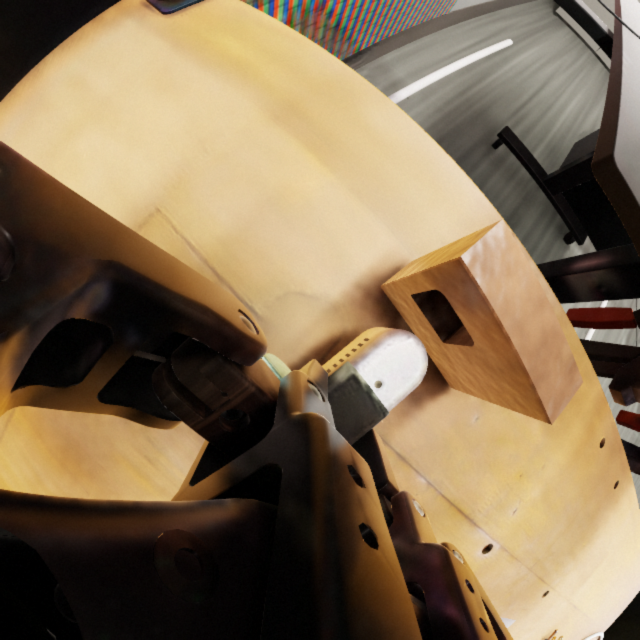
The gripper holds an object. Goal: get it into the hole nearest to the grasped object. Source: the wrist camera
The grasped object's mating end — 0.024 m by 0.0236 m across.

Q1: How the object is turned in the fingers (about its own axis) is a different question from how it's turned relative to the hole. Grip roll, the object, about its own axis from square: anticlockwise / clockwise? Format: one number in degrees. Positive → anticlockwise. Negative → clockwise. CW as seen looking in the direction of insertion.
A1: -3
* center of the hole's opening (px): (441, 319)
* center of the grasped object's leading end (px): (410, 339)
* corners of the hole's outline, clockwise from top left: (409, 294), (439, 288), (477, 347), (443, 343)
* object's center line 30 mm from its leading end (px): (349, 392)
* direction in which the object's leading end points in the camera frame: [0.77, -0.63, 0.10]
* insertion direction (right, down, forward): [0.78, -0.61, 0.10]

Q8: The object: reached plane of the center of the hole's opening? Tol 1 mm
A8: no
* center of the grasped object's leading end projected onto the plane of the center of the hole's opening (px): (437, 316)
